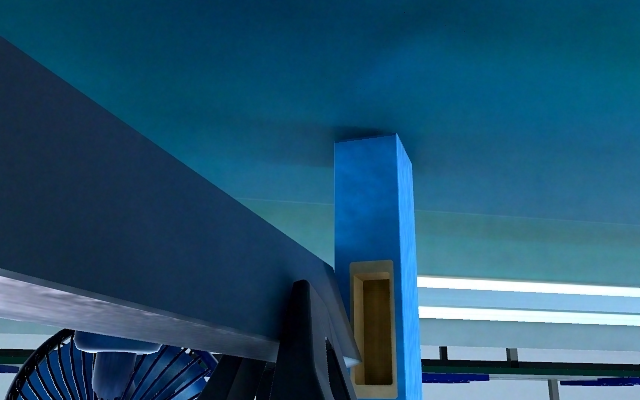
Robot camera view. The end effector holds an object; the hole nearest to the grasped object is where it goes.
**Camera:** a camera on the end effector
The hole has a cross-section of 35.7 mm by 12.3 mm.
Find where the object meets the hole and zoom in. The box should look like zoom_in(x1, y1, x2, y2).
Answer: zoom_in(150, 90, 460, 400)
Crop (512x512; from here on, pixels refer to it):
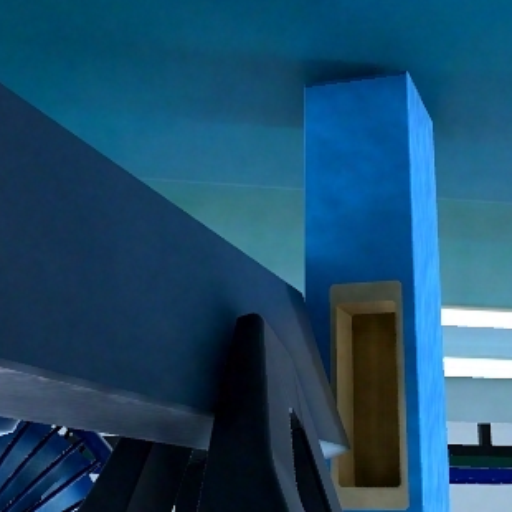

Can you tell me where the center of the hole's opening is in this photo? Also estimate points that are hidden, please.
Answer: (367, 391)

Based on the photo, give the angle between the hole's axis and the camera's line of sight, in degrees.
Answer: 15

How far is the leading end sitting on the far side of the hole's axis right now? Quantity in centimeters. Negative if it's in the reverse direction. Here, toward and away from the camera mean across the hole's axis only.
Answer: +1.30

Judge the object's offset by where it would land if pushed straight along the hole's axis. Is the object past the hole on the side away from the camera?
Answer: Yes

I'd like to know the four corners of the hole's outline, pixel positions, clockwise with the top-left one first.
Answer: (336, 303), (395, 300), (401, 487), (338, 487)

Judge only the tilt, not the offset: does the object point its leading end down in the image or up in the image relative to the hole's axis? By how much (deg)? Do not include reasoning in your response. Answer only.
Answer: 1° down

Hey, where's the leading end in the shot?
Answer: (303, 376)

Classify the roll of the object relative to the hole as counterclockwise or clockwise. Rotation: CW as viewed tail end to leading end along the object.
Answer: counterclockwise

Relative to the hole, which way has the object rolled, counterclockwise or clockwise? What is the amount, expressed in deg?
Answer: 18° counterclockwise

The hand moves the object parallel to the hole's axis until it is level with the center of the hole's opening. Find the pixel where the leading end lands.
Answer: (305, 377)

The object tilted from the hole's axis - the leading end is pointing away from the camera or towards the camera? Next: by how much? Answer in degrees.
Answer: 1° towards

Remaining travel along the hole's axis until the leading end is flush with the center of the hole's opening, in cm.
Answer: Hard to tell when looking along the axis: probably 0.00 to 1.80 cm. A side view would help.

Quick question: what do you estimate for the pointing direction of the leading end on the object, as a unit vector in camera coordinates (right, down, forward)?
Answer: [0.33, 0.32, 0.89]
